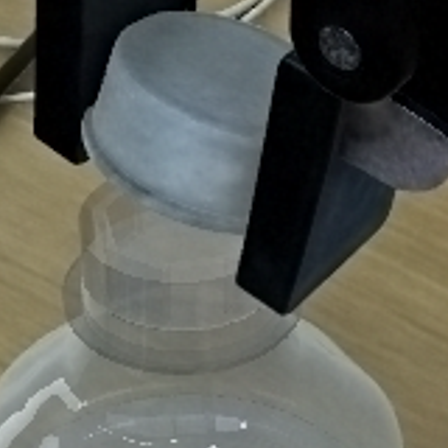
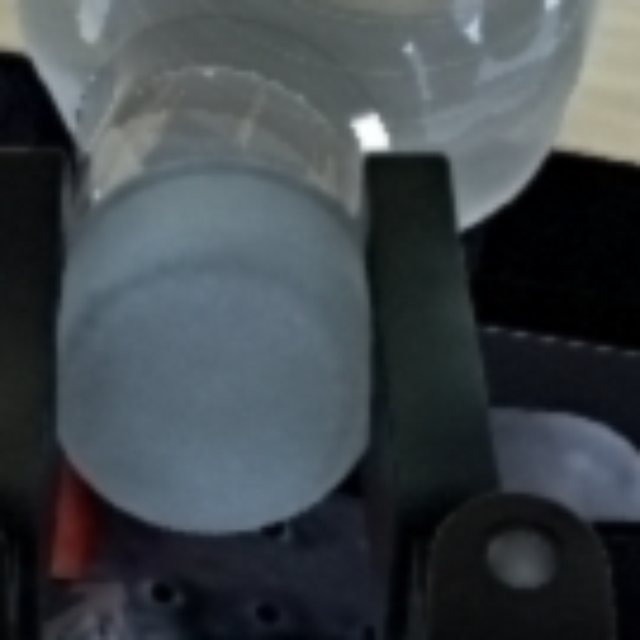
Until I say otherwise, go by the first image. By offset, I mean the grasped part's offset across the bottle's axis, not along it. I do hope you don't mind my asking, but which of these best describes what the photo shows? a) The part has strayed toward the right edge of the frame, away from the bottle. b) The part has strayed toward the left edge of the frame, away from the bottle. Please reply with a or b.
a
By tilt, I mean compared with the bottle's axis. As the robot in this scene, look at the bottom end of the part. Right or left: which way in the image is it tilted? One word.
left
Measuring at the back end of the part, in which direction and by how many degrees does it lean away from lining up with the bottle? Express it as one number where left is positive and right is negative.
-16.7°
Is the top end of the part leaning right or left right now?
Right
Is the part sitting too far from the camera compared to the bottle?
No
